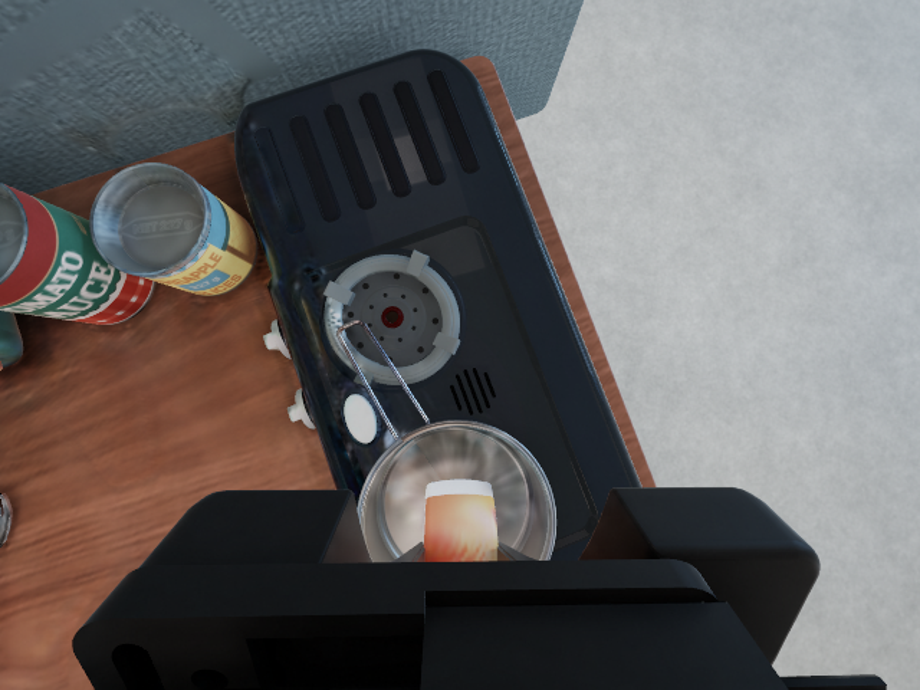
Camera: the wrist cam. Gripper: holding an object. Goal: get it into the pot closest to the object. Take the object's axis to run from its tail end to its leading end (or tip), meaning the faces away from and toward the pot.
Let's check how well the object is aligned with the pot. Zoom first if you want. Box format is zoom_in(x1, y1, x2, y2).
zoom_in(330, 280, 710, 660)
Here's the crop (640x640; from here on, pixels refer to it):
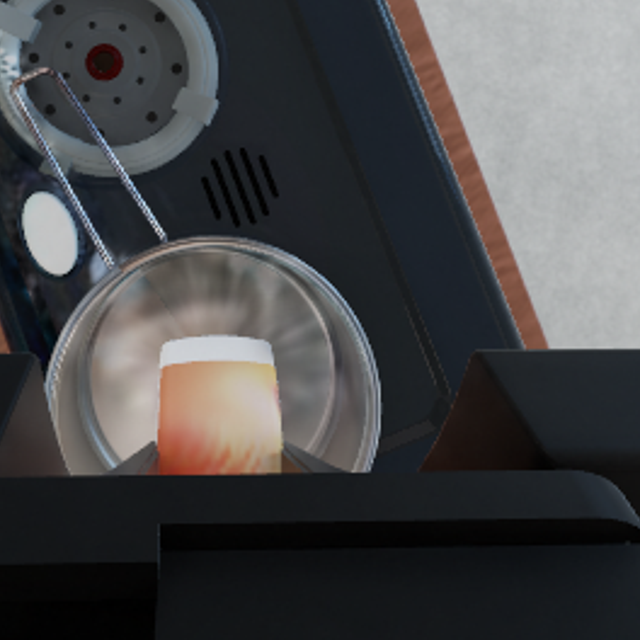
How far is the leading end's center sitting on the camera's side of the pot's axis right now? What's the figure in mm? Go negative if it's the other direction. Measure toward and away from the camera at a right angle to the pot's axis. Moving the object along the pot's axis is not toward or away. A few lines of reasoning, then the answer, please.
Leading end at x=216, y=450, pot at x=214, y=409
Gap along the axis ≈ 24.4 mm
Pushed straight in, it lands at x=214, y=411
Its miss has a component of 1.9 px farther from the camera
Scale that way ≈ 3.57 px/mm
Offset = 1.9 / 3.57 = 0.5 mm
Final answer: -0.5
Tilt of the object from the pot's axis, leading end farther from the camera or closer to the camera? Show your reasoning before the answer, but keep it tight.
Leading end at x=216, y=450
10 mm back along its center line: x=217, y=472
If it were straight, that would be at x=217, y=470
The difference has a component of 2.1 px farther from the camera
At about 4.44 px/mm, that's 2.1 / 4.44 = 0.5 mm
Its tail end leans asin(0.5 / 10) = 3° that way, so its leading end points closer to the camera
Final answer: closer
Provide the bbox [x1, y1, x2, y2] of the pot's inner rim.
[54, 247, 371, 577]
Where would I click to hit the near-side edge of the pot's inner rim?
x=206, y=247
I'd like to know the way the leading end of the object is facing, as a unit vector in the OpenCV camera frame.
[-0.03, 0.03, 1.00]
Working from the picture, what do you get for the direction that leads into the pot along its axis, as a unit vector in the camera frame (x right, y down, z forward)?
[-0.03, 0.08, 1.00]
